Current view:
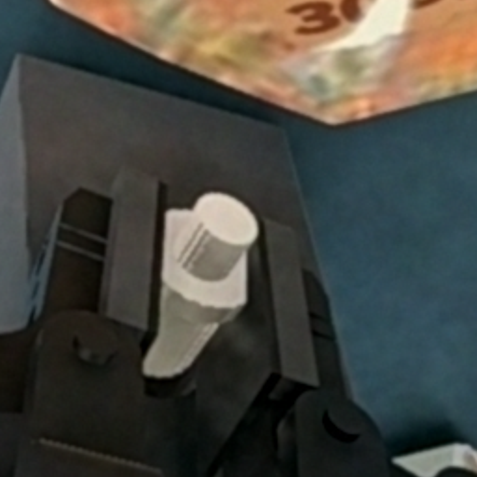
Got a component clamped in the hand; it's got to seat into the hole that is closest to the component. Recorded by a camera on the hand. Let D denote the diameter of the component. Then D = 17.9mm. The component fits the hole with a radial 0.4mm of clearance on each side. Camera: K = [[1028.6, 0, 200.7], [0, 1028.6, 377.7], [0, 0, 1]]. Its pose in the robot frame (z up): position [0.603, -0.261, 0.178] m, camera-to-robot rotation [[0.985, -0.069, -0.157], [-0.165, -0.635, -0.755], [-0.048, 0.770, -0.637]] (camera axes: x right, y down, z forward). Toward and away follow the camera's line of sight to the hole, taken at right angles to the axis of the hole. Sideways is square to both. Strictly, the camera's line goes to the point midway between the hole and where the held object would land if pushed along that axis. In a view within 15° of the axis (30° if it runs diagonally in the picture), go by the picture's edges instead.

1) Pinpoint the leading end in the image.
(148, 339)
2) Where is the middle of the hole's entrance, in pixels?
(149, 348)
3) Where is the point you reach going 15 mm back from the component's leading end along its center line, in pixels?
(188, 278)
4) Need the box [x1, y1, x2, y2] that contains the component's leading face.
[102, 301, 191, 379]
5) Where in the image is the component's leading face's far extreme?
(166, 311)
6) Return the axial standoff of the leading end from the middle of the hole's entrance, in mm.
3
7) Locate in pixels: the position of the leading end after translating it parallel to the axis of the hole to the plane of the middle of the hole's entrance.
(140, 351)
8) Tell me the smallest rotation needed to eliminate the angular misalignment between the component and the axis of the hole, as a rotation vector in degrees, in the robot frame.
[0, 0, 0]
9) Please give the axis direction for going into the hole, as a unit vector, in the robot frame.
[-0.56, -0.83, 0.00]
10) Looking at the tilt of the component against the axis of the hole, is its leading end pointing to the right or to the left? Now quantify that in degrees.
0°
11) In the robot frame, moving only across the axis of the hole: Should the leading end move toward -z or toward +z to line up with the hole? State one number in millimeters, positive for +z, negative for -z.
-1
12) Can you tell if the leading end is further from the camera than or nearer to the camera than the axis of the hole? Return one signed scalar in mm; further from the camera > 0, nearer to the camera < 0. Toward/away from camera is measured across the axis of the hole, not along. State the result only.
-2
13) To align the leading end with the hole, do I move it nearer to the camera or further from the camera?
Further
